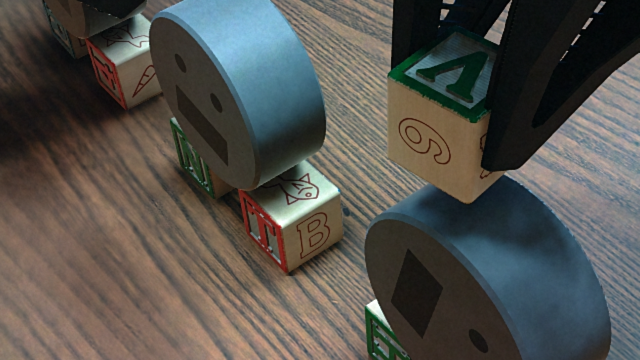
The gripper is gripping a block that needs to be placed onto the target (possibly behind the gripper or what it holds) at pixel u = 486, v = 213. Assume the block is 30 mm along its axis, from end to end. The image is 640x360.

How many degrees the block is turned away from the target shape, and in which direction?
9° counterclockwise
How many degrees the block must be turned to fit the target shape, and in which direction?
9° clockwise
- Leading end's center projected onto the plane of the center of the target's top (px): [457, 185]
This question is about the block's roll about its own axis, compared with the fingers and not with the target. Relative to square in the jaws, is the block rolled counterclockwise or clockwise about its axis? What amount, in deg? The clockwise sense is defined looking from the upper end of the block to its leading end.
Counterclockwise, 8 degrees
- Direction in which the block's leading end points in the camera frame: [0.05, 0.71, 0.70]
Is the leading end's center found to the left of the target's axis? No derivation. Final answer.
Yes
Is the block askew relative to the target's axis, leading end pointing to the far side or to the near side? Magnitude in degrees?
Near side, 1 degree
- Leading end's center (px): [458, 153]
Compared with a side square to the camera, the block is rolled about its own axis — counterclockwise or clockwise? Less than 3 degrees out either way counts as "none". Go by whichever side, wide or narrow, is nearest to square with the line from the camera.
Clockwise
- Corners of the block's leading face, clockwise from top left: [384, 157], [449, 105], [532, 149], [468, 207]
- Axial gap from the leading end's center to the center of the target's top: 12.6 mm
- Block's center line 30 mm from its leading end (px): [464, 69]
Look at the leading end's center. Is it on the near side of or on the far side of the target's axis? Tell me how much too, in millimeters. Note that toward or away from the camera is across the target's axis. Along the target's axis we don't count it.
Far side, 10.2 mm
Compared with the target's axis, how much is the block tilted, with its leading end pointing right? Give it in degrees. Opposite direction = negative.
-1
